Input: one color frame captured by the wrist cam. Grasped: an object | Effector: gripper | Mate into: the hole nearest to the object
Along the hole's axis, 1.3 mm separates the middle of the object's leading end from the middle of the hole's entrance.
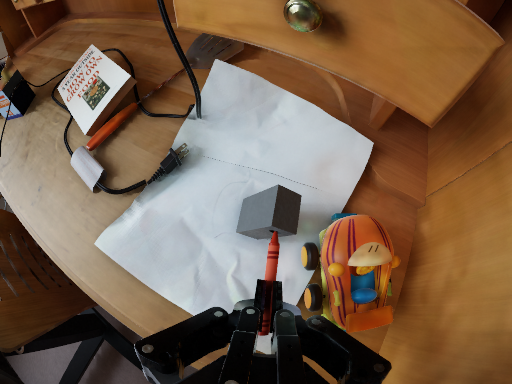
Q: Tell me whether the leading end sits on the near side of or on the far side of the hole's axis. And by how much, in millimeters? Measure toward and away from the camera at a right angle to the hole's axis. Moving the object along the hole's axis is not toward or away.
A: Unclear from this view: somewhere between 21.0 mm to the near side and 5.0 mm to the near side. I'd look again from closer, or from another side.

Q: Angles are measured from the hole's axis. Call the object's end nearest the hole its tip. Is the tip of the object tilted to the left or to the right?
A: The tip is tilted to the left.

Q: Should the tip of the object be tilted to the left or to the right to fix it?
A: The tip should be tilted to the right.

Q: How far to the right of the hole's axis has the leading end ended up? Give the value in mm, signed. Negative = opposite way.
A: +0.3

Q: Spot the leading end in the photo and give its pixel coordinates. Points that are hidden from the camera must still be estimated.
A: (275, 231)

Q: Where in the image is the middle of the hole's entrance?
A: (275, 232)

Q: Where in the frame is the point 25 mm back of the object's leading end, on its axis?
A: (272, 261)

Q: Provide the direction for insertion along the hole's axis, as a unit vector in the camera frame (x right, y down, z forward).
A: [0.19, -0.90, 0.38]

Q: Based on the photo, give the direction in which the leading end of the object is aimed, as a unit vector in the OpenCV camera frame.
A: [0.12, -0.93, 0.35]

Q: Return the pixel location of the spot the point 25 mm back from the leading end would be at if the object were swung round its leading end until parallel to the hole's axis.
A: (270, 261)

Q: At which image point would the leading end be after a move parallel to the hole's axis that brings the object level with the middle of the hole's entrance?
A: (276, 229)

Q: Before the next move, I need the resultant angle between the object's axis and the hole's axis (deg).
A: 4°
